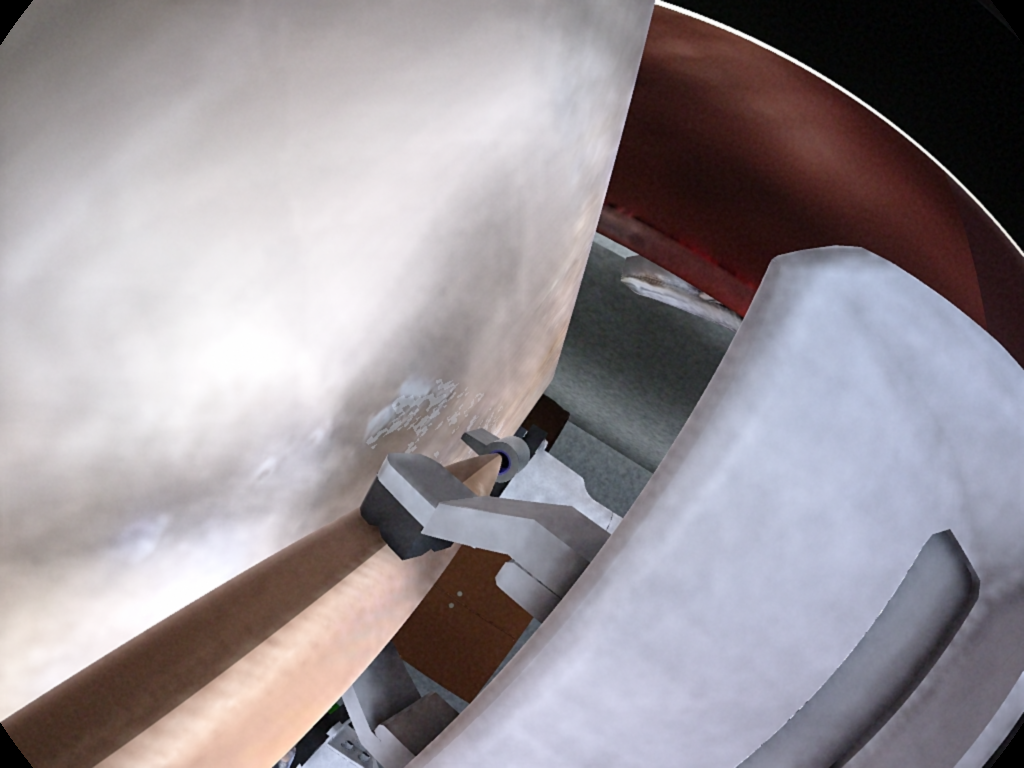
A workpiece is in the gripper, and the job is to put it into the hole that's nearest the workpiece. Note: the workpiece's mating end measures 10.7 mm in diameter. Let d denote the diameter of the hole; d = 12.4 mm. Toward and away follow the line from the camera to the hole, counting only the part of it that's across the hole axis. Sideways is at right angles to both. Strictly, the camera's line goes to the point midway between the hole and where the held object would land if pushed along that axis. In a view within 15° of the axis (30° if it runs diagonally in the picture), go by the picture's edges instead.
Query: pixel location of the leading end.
(496, 458)
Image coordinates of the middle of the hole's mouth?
(498, 462)
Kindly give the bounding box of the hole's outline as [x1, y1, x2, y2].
[488, 451, 508, 473]
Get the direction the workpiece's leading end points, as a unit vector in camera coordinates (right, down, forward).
[0.16, 0.00, 0.99]
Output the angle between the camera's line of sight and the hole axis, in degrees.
16.9°
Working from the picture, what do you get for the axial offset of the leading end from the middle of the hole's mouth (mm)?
3 mm
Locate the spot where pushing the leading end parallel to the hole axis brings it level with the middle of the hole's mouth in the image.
(498, 457)
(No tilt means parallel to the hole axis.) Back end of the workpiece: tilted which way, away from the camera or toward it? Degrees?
Toward the camera, 1.7°
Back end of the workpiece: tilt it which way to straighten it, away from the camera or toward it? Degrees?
Away from the camera, 1.7°
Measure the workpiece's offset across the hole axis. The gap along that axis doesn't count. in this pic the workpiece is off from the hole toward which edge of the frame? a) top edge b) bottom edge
a
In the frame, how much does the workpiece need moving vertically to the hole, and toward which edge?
2 mm, toward the bottom edge
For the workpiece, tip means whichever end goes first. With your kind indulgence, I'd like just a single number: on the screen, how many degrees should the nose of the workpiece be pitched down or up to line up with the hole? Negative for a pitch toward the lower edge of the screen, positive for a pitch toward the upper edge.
-3.2°
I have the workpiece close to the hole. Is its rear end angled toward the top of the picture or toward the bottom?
Bottom
